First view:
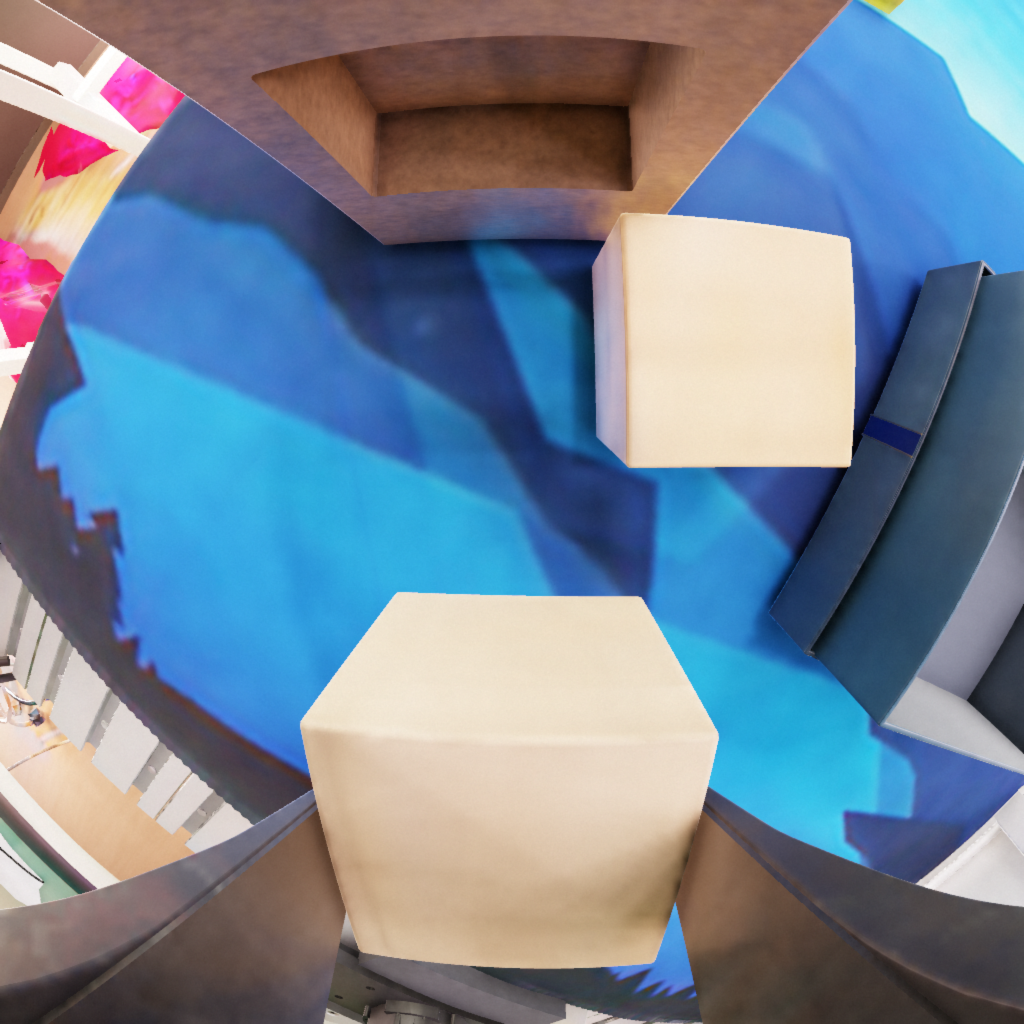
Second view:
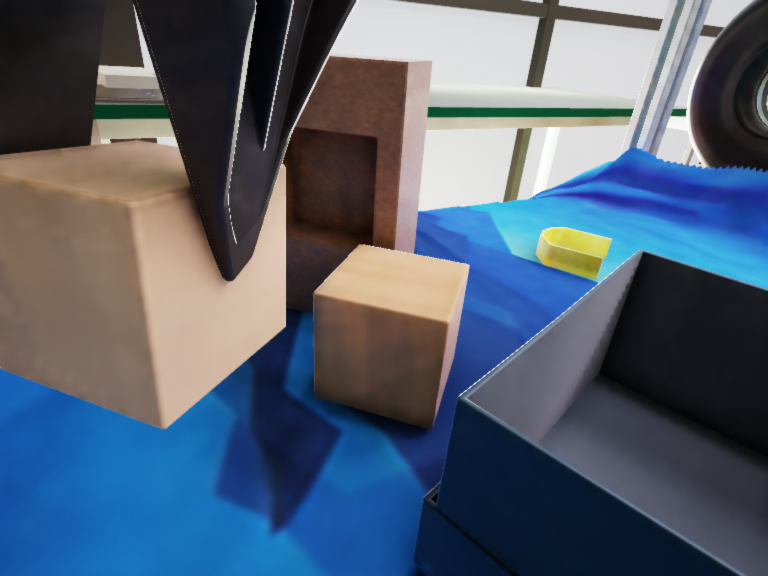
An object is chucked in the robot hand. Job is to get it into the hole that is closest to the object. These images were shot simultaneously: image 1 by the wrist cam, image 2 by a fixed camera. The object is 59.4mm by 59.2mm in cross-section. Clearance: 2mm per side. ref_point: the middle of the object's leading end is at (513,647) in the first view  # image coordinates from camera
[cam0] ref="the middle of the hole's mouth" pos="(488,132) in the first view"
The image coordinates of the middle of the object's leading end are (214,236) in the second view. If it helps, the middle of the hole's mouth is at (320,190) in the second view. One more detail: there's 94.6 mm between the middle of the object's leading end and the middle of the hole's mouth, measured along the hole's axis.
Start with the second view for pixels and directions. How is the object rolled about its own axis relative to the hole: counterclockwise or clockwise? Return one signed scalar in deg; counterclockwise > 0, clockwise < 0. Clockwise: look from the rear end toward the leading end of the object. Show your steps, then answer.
Across its leading end, its midline runs from (208,151) to (219,309)
Matched to the hole, that would run from (207,150) to (220,309)
So it's rolled about 0°
Final answer: 0
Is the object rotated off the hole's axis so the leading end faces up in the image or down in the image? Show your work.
Leading end at (214,236)
50 mm back along its center line: (89,287)
If it were straight, that would be at (93,299)
The difference has a component of 12.8 px up in the image
At about 3.97 px/mm, that's 12.8 / 3.97 = 3.2 mm
Its rear end leans asin(3.2 / 50) = 4° that way, so its leading end points down in the image
Final answer: down
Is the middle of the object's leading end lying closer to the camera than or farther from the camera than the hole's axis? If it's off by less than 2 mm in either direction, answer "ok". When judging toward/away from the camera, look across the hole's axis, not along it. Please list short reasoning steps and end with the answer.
The second view: leading end at (214,236), hole at (320,190)
The first view: leading end at (513,647), hole at (488,132)
Let g be the gap along the axis, d the offset away from the second view's camera, and s the offset downward in the second view
s ≈ -4.5 mm
In the second view it looks 41.4 mm out along the axis: 0.52 g + 0.85 d + 0.01 s = 41.4
In the first view it looks 80.7 mm out along the axis: 0.9 g + 0.28 d + 0.35 s = 80.7
Solving: g = 94.2 mm, d = -8.9 mm
Final answer: closer
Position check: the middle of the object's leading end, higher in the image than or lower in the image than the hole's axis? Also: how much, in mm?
higher, 4.5 mm
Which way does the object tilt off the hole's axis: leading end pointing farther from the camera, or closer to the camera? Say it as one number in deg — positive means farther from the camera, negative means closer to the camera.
2
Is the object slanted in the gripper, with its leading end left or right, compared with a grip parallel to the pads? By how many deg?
right, 2 degrees
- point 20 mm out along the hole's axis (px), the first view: (487,230)
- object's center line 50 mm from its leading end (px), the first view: (511,840)
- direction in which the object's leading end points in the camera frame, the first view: [0.01, -0.98, -0.18]
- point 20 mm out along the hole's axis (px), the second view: (303,200)
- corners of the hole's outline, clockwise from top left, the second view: (266,123), (377,137), (372,253), (273,234)
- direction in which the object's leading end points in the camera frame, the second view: [0.33, -0.37, 0.87]
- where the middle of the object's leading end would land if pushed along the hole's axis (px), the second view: (329,175)
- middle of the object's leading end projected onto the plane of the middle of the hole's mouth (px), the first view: (515,111)
